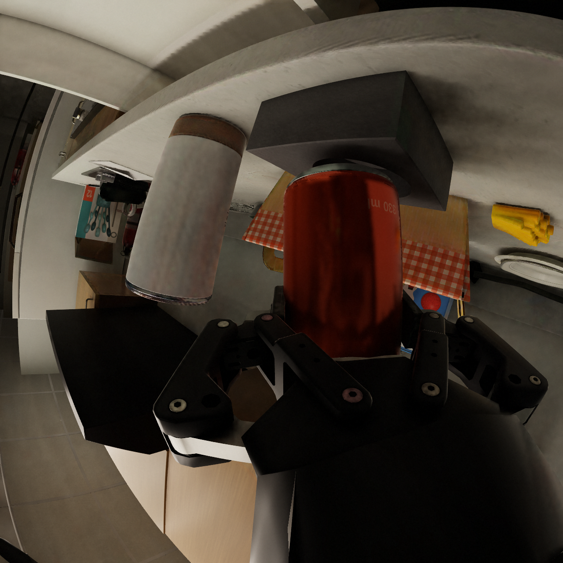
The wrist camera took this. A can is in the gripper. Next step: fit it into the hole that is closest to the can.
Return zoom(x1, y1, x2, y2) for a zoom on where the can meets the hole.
zoom(70, 40, 420, 390)
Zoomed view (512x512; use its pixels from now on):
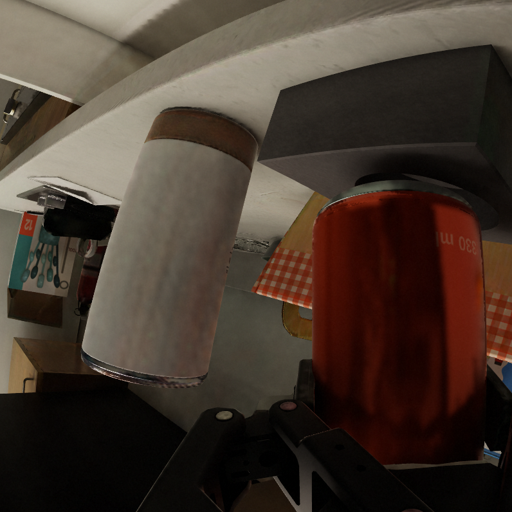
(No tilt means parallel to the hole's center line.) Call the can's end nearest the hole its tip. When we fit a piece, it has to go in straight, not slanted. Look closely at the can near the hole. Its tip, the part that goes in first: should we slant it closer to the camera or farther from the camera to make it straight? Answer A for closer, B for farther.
A
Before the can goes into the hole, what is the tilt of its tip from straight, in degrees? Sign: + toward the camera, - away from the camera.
-4.8°
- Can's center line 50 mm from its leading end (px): (399, 331)
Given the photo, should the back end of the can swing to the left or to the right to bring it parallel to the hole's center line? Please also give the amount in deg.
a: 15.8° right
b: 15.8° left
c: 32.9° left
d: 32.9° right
b
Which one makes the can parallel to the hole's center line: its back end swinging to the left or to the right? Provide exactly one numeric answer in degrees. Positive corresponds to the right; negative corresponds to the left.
-15.8
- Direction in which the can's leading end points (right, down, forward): [0.00, -1.00, 0.02]
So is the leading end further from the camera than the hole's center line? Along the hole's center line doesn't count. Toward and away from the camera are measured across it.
No
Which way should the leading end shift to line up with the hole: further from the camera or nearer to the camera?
Further
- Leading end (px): (395, 205)
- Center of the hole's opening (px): (426, 204)
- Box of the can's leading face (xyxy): [326, 177, 463, 227]
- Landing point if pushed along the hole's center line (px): (401, 180)
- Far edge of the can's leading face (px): (393, 227)
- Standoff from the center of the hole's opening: 11 mm
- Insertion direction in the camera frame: [0.26, -0.96, -0.11]
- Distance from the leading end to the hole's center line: 26 mm
